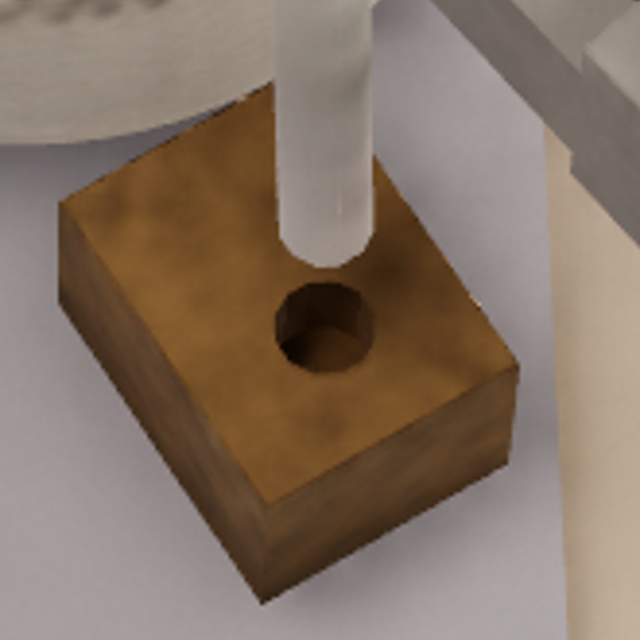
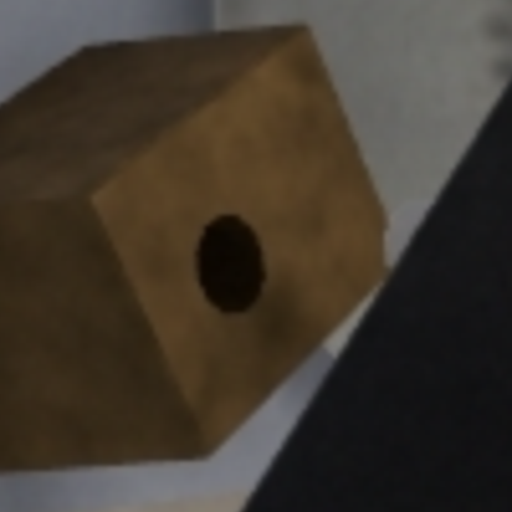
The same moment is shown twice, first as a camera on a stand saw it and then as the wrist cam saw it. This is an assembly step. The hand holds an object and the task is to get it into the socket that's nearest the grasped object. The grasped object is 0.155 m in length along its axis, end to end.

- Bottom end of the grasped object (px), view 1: (326, 231)
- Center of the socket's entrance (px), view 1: (324, 327)
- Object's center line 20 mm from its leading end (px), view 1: (323, 122)
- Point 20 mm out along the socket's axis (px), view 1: (331, 233)
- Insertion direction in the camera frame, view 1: [0.08, 0.39, 0.92]
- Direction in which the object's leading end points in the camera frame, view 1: [0.11, 0.43, 0.90]
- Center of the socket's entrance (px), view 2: (231, 264)
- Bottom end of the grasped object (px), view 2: (403, 249)
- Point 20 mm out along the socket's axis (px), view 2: (447, 246)
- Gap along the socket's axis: 14 mm
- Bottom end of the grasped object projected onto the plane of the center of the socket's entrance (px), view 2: (252, 262)
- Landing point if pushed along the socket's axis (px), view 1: (321, 298)

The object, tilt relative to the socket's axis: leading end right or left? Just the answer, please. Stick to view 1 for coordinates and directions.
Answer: Right

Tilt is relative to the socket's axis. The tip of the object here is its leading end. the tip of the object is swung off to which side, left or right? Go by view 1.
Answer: right

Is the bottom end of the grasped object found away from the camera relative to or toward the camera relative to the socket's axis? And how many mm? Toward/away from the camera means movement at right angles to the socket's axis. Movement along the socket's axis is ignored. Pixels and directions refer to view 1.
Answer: 3 mm away

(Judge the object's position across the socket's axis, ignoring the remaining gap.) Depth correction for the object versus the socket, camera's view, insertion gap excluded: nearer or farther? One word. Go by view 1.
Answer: nearer

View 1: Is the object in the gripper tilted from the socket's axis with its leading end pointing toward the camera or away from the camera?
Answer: Toward

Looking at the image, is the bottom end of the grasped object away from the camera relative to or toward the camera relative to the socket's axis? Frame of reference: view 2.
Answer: Away
